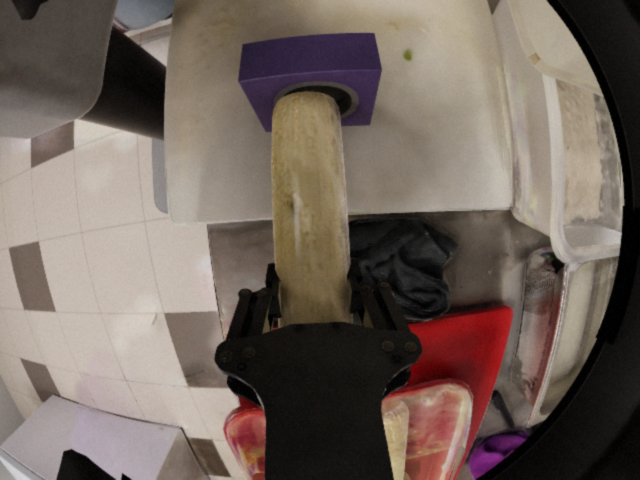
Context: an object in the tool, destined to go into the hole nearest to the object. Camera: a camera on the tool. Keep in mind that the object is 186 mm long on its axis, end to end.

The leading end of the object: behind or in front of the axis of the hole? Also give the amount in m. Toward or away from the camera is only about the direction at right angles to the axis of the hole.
In front, 0.0028 m
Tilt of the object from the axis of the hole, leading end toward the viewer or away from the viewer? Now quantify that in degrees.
0°
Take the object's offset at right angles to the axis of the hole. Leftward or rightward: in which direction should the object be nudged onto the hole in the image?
Rightward
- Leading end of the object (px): (305, 102)
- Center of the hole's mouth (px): (316, 104)
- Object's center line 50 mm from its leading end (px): (308, 168)
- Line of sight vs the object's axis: 57°
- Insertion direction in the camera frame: [-0.04, -0.99, 0.09]
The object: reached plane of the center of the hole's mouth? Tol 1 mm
Yes
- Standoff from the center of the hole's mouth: 0.0003 m
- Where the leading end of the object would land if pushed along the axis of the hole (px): (305, 102)
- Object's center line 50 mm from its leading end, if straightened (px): (308, 168)
